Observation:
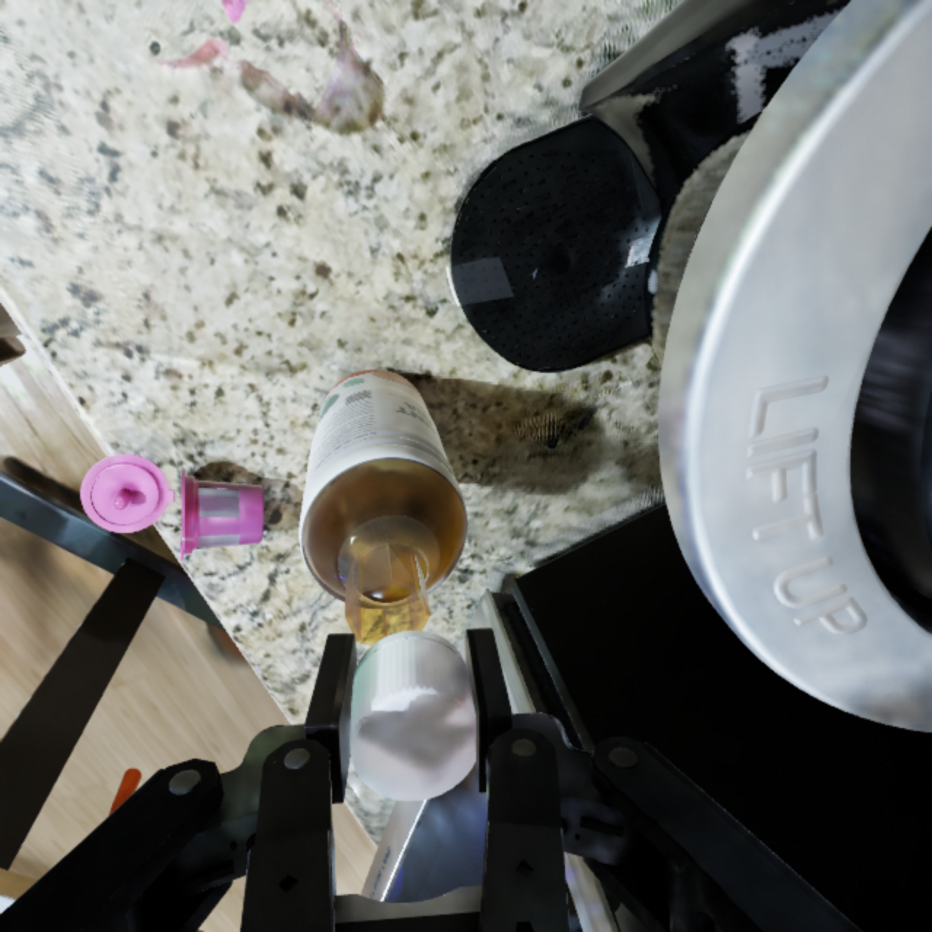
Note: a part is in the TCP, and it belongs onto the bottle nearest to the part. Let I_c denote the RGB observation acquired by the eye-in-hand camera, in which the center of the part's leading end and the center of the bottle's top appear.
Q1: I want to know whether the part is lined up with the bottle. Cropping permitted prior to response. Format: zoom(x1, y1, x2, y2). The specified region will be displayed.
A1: zoom(280, 520, 560, 800)
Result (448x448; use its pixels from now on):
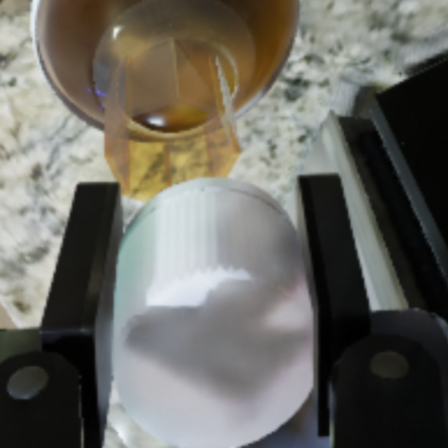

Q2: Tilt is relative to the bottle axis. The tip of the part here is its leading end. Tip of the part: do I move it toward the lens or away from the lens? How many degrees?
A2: Toward the lens, 7°

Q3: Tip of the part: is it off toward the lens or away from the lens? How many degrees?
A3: Away from the lens, 7°
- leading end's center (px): [209, 259]

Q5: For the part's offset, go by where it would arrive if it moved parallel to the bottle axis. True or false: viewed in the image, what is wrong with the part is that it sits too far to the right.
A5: True

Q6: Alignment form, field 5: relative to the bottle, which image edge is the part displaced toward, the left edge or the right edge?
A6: Right edge
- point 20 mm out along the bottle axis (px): [180, 224]

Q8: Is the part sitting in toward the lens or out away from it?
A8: out

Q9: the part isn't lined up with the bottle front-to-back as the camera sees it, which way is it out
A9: back, away from the camera
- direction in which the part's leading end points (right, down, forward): [-0.16, -0.26, 0.95]
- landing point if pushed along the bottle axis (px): [196, 163]
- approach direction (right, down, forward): [-0.17, -0.36, 0.91]
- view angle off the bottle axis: 36°
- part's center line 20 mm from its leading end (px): [218, 343]
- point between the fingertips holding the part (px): [213, 219]
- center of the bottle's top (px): [173, 154]
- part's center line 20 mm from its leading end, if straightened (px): [221, 355]
